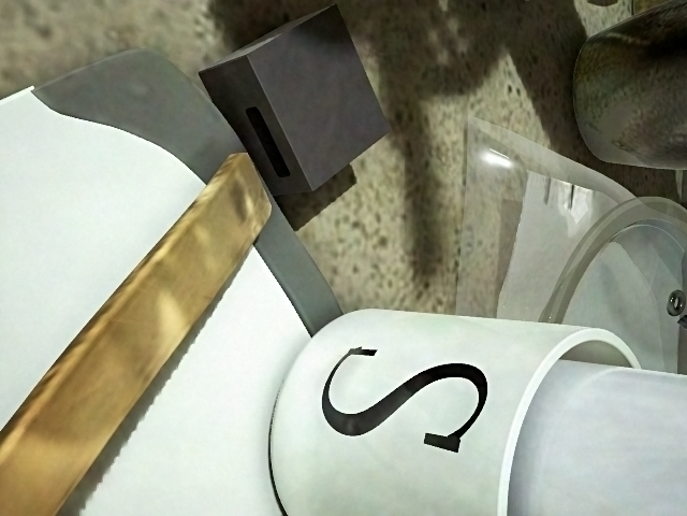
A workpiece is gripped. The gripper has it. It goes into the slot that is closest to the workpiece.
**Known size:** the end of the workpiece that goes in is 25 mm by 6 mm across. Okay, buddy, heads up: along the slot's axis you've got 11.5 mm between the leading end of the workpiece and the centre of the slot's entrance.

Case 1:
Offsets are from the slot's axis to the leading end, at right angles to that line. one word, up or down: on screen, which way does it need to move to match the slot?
up
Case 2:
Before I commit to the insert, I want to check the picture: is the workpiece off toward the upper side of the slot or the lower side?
It's off toward the lower side in the picture.
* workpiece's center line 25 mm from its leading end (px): [226, 217]
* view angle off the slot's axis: 55 degrees
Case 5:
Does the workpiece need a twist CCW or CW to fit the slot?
It needs a 6° twist CCW.
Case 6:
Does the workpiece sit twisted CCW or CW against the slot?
It sits twisted 6° CW.
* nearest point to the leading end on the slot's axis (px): [244, 158]
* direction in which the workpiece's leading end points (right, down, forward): [0.24, -0.54, 0.81]
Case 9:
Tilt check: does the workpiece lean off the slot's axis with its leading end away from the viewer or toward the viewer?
away
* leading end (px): [253, 181]
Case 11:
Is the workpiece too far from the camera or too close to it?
Too far from the camera, by 3.3 mm.
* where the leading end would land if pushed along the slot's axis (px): [276, 164]
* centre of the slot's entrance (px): [268, 142]
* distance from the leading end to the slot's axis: 8.4 mm
